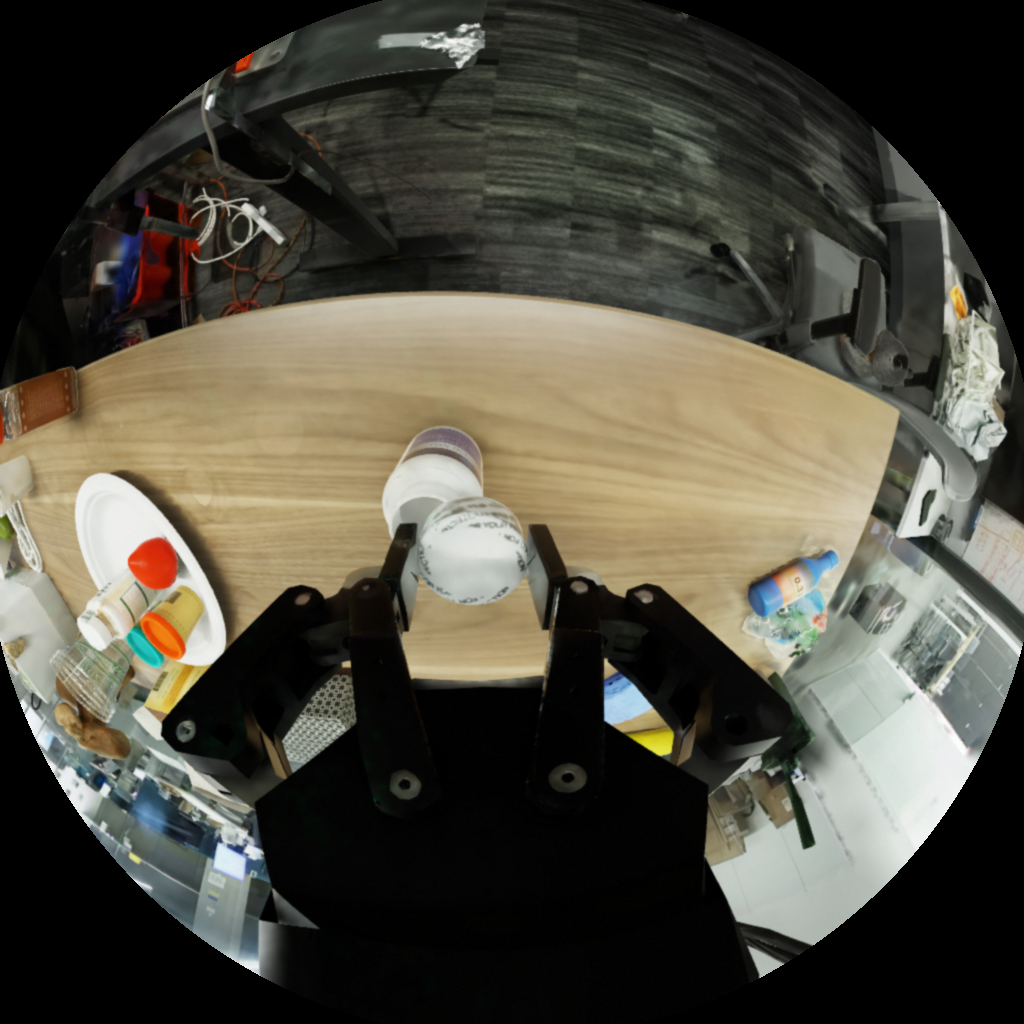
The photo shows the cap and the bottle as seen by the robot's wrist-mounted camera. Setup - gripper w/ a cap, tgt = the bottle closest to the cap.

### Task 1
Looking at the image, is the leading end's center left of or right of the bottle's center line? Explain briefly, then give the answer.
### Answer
Leading end at [472, 539], bottle at [426, 529]
Gap along the axis ≈ 2.9 mm
Pushed straight on, it lands at [472, 535]
Its miss has a component of 46.1 px right
Scale that way ≈ 2.52 px/mm
Offset = 46.1 / 2.52 = 18.3 mm
Final answer: Right
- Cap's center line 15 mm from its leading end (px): [472, 561]
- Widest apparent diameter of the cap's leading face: 99 px
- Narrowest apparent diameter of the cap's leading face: 85 px
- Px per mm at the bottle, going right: 2.5
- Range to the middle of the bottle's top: 14.5 cm
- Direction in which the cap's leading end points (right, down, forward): [-0.10, -0.45, 0.89]
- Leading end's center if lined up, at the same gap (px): [426, 533]
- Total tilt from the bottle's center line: 1°
